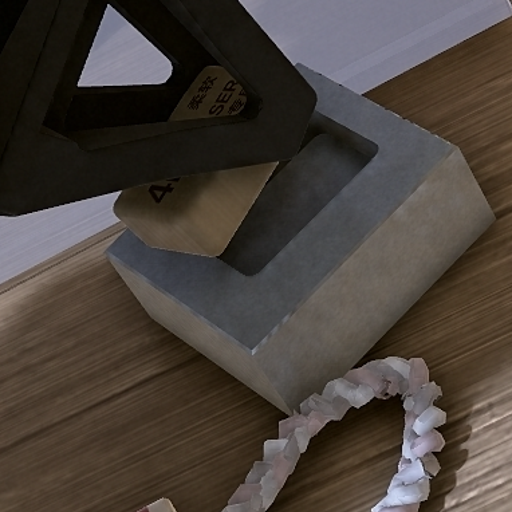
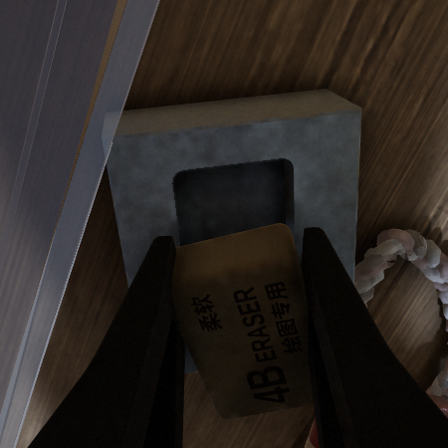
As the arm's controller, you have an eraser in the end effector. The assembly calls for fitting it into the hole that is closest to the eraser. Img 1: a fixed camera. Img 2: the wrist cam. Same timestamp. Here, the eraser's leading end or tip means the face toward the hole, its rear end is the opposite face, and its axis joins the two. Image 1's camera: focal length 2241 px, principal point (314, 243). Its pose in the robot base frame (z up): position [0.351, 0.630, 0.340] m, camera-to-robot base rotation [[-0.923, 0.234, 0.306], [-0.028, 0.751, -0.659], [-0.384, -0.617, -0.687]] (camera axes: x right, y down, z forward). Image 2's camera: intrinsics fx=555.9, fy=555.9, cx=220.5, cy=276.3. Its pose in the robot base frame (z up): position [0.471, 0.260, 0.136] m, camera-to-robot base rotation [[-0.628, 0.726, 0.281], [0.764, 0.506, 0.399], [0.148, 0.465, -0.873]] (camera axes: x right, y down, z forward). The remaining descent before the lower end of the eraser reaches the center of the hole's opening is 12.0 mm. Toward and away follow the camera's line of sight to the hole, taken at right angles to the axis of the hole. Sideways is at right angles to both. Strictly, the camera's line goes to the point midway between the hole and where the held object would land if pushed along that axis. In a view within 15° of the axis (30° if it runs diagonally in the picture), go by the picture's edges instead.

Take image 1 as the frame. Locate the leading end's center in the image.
(231, 179)
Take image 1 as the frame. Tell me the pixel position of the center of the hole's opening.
(279, 190)
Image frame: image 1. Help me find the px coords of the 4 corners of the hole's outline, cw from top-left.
(178, 232), (307, 105), (383, 147), (251, 279)
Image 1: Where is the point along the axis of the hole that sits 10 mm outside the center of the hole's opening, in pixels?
(261, 159)
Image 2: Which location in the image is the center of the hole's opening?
(238, 250)
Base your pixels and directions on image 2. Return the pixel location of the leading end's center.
(250, 306)
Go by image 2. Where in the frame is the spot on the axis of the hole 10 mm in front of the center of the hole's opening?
(247, 270)
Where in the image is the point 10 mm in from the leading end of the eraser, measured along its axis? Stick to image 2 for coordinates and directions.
(251, 338)
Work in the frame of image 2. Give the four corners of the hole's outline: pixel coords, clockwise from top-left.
(171, 171), (293, 157), (295, 316), (190, 331)
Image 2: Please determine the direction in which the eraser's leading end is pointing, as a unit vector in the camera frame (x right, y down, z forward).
[0.02, -0.59, 0.80]
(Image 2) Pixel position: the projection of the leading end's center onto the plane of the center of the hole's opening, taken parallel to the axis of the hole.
(240, 280)
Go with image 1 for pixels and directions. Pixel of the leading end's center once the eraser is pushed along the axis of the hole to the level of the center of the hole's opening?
(254, 215)
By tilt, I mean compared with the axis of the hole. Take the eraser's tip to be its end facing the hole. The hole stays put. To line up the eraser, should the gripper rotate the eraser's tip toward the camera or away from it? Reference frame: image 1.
Rotate the tip 8° away from the camera.
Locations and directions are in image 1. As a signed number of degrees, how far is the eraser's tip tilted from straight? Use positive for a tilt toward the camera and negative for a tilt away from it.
+8°
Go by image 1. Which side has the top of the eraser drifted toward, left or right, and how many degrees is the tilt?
Left, 11°
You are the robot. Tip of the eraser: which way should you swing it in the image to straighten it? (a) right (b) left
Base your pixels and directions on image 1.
b
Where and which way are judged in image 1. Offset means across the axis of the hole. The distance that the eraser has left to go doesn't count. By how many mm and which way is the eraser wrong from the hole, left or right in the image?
7.4 mm left
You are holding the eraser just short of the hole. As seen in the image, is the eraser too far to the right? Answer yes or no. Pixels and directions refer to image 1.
No
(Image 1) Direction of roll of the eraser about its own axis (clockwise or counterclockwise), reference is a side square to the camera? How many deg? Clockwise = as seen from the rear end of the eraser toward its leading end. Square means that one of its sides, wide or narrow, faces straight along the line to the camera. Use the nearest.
Counterclockwise, 23°
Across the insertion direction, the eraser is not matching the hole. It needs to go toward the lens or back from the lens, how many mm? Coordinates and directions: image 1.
Back from the lens, 2.5 mm.
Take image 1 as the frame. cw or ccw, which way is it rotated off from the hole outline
ccw
